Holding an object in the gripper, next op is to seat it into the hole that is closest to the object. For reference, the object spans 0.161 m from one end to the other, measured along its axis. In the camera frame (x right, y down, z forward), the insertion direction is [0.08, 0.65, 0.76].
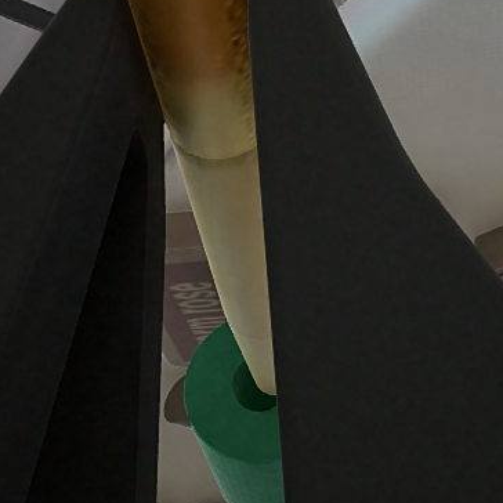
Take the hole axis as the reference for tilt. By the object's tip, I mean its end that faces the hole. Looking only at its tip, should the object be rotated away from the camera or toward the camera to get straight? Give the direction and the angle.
Toward the camera, 5°
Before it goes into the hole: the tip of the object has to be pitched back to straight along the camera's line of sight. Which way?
Toward the lens
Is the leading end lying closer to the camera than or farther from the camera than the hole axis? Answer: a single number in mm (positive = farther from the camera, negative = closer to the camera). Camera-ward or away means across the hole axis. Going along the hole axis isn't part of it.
-7.1
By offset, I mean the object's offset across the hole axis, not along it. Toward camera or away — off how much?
7.1 mm toward the camera.
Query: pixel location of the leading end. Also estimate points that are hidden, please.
(275, 375)
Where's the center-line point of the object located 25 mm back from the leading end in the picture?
(261, 320)
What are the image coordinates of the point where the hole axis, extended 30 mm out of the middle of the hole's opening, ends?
(240, 310)
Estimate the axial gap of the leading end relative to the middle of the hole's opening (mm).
18.2
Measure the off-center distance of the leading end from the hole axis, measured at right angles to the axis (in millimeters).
7.7
